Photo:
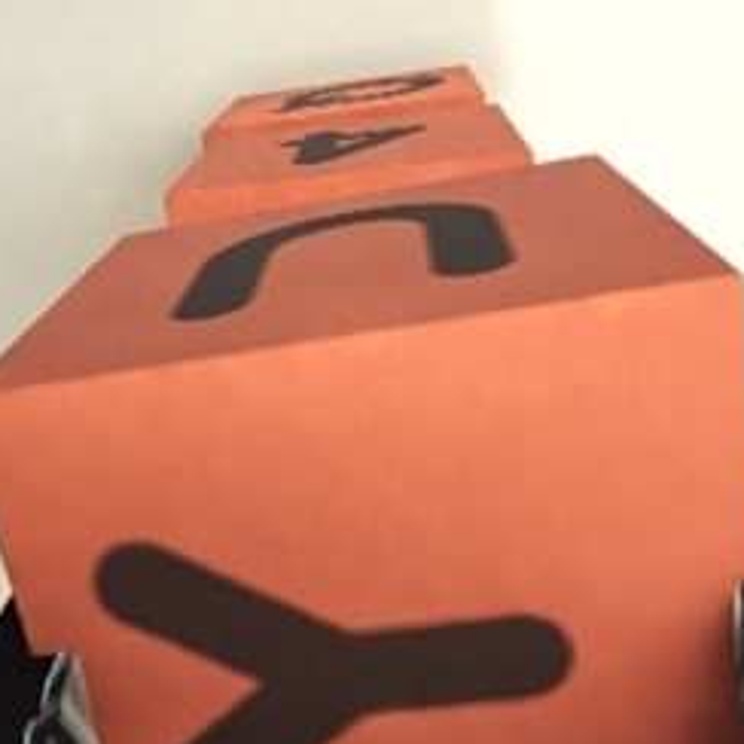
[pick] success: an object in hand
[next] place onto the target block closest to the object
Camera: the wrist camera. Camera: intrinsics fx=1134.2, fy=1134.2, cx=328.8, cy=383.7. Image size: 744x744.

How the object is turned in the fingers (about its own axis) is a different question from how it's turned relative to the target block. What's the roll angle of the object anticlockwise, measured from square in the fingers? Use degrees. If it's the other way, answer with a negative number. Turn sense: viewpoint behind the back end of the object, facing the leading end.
1
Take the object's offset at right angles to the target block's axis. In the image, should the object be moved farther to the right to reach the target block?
No
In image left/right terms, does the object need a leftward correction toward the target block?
Yes
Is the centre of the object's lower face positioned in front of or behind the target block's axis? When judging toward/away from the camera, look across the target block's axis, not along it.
In front
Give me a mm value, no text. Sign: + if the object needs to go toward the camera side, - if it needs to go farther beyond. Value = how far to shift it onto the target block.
-4
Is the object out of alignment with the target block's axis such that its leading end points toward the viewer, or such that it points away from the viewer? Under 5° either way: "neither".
neither
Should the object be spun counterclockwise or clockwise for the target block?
Clockwise
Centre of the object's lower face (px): (394, 416)
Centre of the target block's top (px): (366, 349)
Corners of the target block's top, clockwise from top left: (159, 192), (536, 148), (557, 493), (219, 523)
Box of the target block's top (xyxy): [159, 148, 557, 523]
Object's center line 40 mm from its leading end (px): (397, 609)
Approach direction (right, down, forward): [0.05, -0.36, 0.93]
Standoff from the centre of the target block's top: 35 mm
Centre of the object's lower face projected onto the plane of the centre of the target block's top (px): (392, 319)
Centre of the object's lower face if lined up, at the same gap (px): (361, 452)
